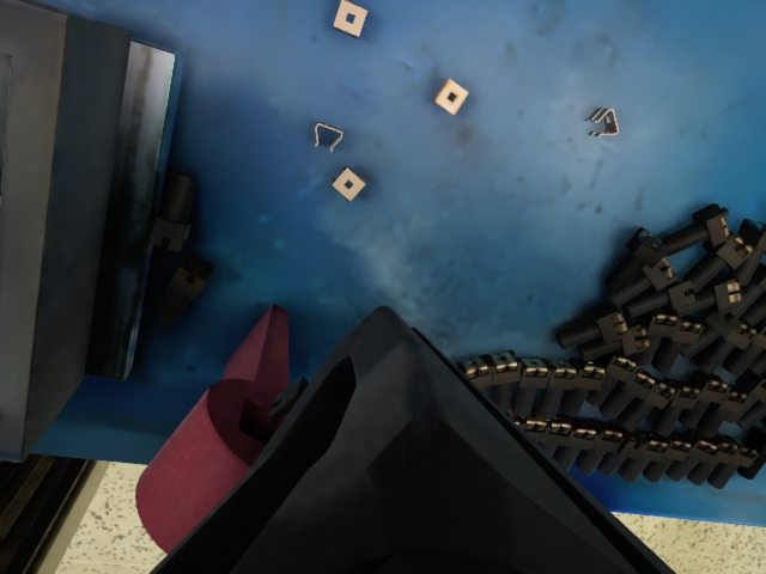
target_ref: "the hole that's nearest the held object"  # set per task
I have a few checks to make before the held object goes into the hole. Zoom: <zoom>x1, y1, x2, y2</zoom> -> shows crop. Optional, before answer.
<zoom>230, 370, 390, 530</zoom>
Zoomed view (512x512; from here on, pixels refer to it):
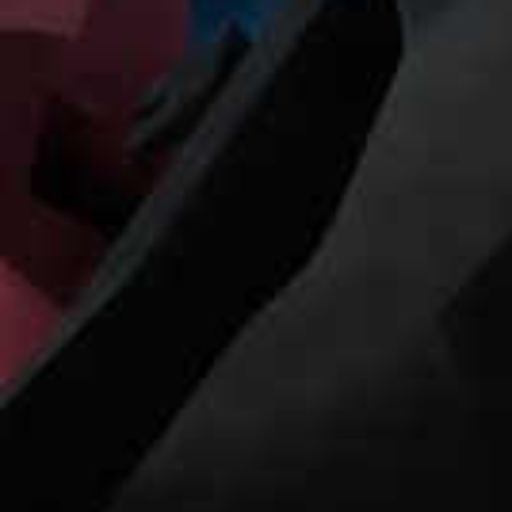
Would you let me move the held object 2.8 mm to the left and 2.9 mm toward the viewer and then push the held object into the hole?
No. That move goes the wrong way. Swing the held object's back end 9 deg to the left, pivoting on its leading end. Roll it 7 deg anticlockwise, as seen from its back end. Shift the held object 2.8 mm to the left and 2.9 mm away from the viewer. Then guide it straight in.
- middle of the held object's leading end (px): (190, 178)
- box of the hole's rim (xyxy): [27, 90, 210, 292]
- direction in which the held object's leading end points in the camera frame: [-0.74, 0.64, 0.22]
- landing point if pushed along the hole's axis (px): (142, 235)
